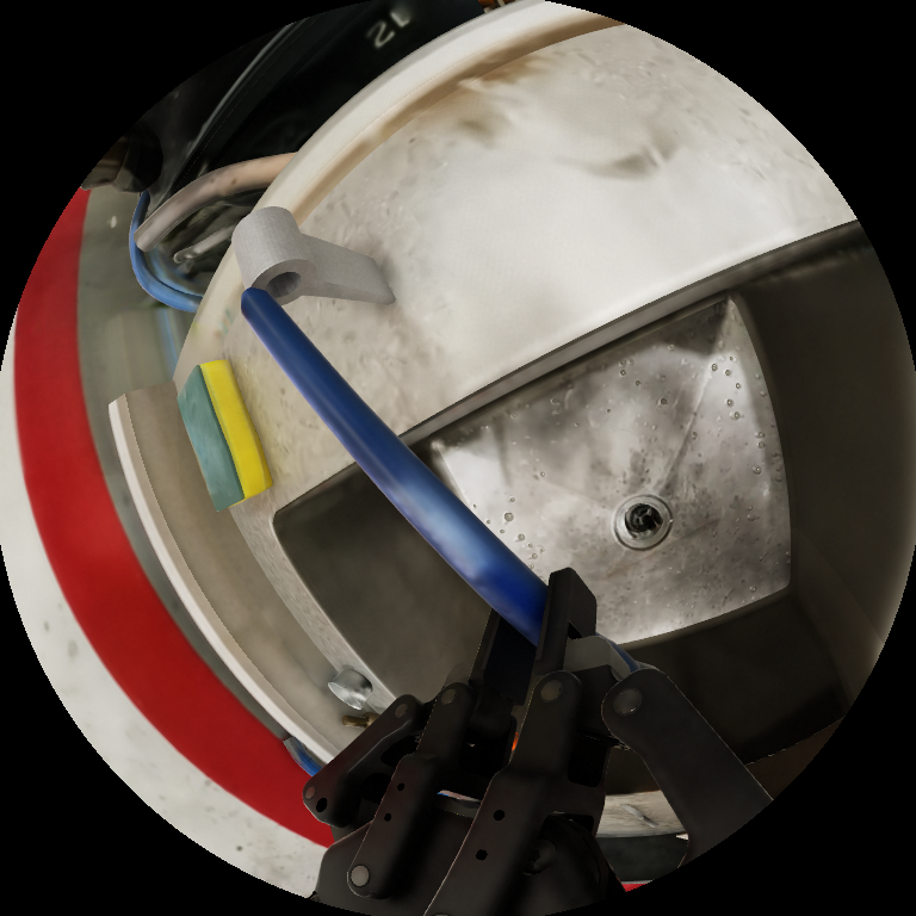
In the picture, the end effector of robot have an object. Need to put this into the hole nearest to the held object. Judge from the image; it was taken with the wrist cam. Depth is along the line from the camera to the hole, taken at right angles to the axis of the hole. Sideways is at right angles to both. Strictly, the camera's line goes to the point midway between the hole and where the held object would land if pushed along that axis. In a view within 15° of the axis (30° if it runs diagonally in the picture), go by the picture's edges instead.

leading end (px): [248, 293]
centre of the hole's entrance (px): [283, 285]
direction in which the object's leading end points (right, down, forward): [-0.65, -0.74, -0.19]
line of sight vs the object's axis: 54.2 deg
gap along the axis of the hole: 2 mm
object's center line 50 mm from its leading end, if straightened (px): [311, 446]
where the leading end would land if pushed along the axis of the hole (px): [246, 288]

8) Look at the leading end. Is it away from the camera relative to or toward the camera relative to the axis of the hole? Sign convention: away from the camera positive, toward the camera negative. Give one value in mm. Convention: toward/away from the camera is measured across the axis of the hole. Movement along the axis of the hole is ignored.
-7

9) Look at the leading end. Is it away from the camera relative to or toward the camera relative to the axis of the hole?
toward

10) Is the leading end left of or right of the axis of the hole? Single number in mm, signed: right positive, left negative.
-11

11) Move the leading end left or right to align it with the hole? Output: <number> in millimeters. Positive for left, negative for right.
-11

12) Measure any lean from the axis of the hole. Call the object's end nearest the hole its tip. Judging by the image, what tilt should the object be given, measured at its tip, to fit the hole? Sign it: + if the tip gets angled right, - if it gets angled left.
14.3°

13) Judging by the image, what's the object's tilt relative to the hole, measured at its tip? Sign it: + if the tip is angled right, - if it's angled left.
-14.3°

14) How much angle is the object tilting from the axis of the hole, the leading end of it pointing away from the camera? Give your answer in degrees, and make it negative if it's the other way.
-1.5
